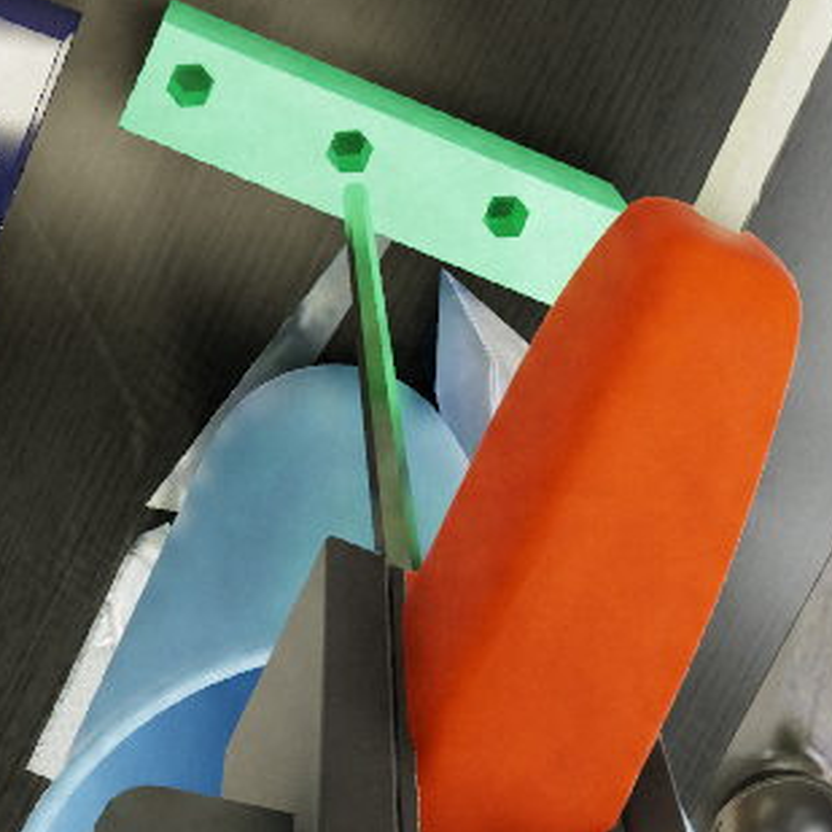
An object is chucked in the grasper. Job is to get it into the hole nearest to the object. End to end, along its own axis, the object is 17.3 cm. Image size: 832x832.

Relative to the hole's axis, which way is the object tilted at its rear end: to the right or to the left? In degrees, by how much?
right, 1 degree

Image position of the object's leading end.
(354, 192)

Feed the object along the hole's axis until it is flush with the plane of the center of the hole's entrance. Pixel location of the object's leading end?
(350, 169)

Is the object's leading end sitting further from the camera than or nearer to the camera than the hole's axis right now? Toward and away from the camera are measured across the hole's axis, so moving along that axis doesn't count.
further

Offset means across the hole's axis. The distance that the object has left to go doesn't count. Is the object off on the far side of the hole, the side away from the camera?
Yes

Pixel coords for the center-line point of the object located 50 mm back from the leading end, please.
(373, 280)

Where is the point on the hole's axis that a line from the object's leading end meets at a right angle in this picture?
(353, 173)

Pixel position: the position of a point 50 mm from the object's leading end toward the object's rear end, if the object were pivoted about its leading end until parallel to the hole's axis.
(371, 290)

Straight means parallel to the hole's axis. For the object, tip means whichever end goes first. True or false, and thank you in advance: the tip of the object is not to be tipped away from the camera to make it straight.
True

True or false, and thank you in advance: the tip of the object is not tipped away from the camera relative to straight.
False

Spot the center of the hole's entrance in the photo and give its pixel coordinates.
(349, 151)
